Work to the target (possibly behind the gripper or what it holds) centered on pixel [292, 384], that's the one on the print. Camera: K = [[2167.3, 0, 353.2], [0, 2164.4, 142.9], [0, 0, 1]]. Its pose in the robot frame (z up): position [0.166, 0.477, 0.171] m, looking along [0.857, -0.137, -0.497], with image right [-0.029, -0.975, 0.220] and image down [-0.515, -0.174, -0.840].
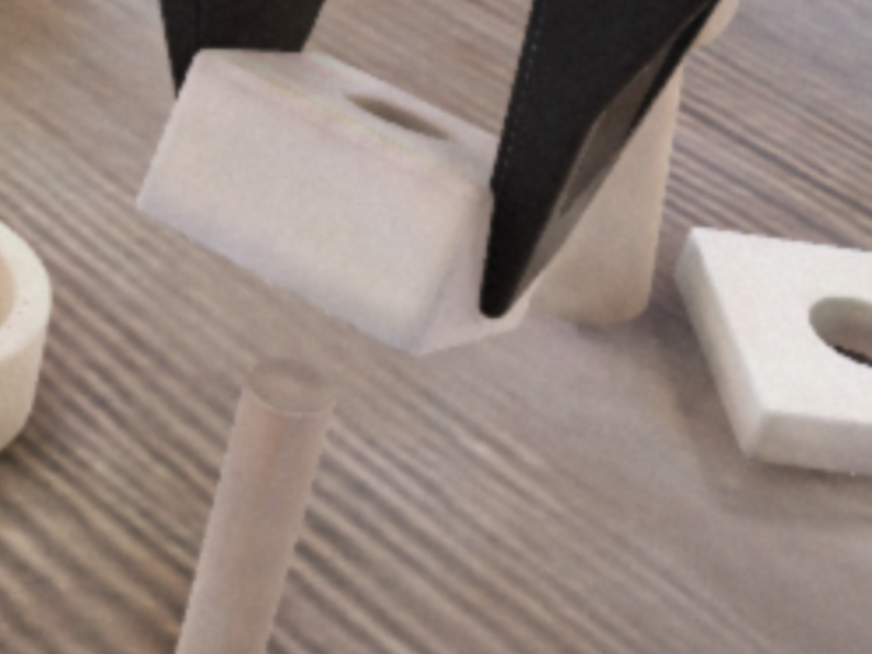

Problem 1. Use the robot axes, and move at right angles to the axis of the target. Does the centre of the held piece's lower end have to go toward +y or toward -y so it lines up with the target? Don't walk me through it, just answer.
+y

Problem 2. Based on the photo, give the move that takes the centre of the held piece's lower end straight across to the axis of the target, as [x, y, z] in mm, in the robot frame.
[-3.0, 1.2, 0.0]

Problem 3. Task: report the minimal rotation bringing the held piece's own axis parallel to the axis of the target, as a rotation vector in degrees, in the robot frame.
[-11, -18, 0]

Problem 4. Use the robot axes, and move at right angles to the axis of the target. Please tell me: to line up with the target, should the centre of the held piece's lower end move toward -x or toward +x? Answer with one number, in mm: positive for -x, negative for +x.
3.0

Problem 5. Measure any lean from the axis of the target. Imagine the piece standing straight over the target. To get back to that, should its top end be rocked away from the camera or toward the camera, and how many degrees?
Toward the camera, 19 degrees.

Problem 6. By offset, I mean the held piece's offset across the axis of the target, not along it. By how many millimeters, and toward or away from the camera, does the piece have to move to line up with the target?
3.2 mm toward the camera.

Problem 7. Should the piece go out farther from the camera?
No

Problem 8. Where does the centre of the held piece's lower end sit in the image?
(330, 269)

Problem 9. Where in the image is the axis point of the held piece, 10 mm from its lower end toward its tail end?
(372, 171)

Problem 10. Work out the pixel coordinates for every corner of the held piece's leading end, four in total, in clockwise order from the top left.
(123, 206), (263, 193), (521, 327), (412, 360)

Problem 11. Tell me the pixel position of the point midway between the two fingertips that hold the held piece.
(363, 193)

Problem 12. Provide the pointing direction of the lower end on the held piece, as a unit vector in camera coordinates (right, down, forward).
[-0.38, 0.91, 0.18]

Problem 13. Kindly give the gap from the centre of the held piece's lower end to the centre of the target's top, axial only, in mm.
11.4

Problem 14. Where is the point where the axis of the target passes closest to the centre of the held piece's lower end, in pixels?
(318, 285)

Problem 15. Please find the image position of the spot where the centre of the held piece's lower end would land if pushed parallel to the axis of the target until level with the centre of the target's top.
(304, 367)
